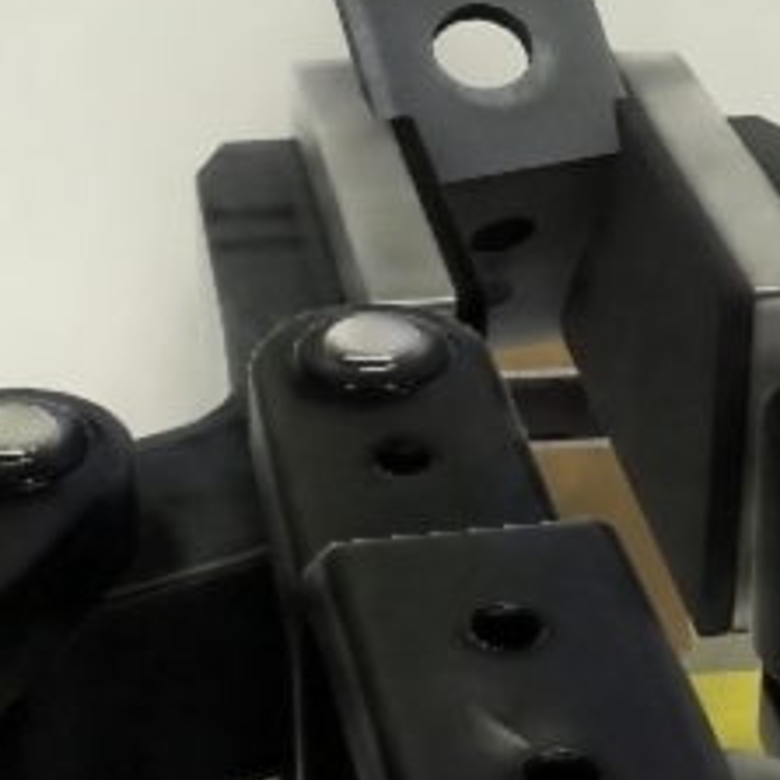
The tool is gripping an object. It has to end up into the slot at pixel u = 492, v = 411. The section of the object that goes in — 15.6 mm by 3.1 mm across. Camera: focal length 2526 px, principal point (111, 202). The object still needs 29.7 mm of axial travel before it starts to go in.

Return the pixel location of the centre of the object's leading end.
(460, 338)
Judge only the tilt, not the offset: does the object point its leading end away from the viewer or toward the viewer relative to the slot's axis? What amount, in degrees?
6° toward
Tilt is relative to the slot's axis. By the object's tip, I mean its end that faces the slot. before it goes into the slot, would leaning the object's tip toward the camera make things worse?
yes
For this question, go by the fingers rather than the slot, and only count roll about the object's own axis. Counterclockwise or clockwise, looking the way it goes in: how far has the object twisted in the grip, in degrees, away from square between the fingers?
counterclockwise, 8 degrees
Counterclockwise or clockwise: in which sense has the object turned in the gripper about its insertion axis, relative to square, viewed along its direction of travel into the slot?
Counterclockwise
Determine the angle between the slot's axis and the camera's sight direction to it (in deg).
19
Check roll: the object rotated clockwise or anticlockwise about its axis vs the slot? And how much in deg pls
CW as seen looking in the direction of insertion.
9° anticlockwise
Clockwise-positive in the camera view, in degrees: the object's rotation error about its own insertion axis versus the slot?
-9°
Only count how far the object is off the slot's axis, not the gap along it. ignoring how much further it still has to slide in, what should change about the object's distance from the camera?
make it farther
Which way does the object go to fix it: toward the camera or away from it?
Away from the camera, 6.0 mm.
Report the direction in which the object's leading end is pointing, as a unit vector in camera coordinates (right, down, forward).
[-0.01, 0.48, 0.88]
